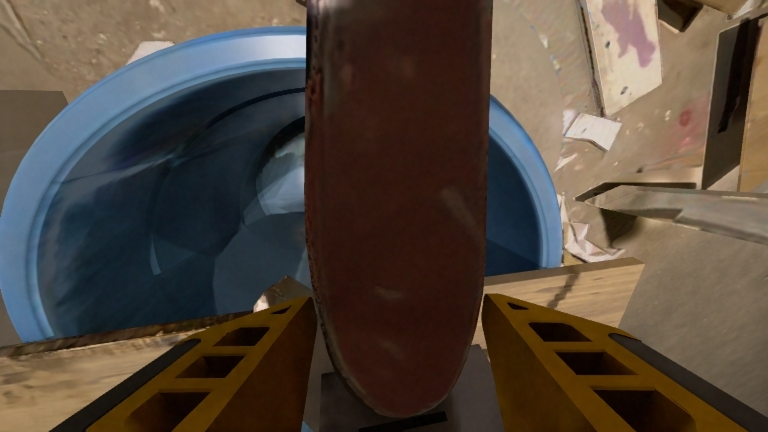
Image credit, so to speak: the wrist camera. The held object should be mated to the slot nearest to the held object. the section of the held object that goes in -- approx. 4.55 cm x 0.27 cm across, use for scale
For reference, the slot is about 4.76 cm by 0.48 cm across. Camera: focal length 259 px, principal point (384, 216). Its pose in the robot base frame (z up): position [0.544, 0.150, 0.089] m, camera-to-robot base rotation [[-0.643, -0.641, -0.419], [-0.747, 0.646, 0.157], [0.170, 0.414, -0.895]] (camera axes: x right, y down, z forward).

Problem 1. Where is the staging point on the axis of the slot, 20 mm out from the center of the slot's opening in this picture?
(404, 401)
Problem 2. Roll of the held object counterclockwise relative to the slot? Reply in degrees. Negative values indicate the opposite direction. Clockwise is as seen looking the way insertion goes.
-12
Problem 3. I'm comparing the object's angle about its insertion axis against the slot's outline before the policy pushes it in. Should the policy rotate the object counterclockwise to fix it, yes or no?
Yes.
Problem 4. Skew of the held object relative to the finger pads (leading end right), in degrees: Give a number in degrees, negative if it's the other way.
-2
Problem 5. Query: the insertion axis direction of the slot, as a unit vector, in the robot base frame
[-0.76, 0.65, 0.00]
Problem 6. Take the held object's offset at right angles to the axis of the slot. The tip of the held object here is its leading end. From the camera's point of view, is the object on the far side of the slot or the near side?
The near side
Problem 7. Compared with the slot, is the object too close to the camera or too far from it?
Too close
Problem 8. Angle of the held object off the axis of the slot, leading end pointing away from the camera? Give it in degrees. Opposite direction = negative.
4
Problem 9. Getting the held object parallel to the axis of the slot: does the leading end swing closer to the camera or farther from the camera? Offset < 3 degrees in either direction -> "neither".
closer
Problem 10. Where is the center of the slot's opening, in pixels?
(403, 424)
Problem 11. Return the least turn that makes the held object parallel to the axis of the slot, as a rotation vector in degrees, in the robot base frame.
[2, 3, -1]
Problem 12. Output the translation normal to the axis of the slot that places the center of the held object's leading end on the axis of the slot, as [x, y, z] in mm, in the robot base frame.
[-2.4, -2.8, -0.9]
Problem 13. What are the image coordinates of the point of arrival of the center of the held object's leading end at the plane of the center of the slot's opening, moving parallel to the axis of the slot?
(397, 428)
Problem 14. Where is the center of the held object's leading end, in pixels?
(397, 414)
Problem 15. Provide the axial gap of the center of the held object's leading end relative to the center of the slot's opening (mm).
12.2 mm
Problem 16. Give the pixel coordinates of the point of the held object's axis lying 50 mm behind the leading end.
(397, 352)
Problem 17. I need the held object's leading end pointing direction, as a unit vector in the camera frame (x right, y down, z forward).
[0.02, 0.88, 0.48]
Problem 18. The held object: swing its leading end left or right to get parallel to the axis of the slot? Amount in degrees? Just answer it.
0 degrees
